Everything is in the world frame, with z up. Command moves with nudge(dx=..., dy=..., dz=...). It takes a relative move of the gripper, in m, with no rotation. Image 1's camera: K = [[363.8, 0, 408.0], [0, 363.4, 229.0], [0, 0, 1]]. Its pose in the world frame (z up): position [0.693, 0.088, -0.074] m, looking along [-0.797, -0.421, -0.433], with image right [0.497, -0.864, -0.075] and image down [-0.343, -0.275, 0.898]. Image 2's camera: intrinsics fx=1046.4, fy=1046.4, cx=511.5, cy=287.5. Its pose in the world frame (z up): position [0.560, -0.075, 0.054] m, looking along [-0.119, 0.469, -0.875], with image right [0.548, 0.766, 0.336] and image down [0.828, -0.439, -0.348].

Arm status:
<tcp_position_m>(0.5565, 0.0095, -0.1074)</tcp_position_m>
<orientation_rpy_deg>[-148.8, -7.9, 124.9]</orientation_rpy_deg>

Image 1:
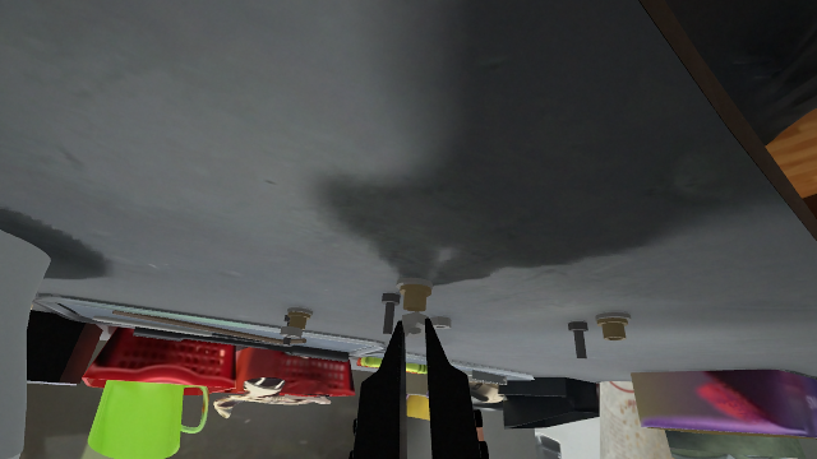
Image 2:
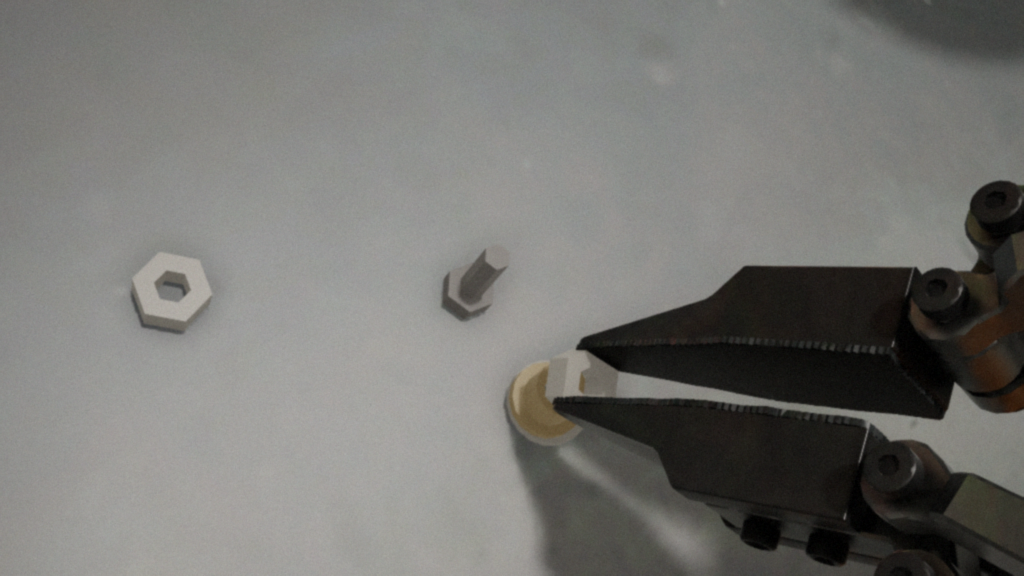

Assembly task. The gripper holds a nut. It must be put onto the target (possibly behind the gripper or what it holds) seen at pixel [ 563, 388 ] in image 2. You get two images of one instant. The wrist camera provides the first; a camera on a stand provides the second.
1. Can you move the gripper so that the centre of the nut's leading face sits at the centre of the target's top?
nudge(dx=-0.0002, dy=0.0003, dz=-0.0048)
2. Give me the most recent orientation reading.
[-148.8, -7.9, 124.9]
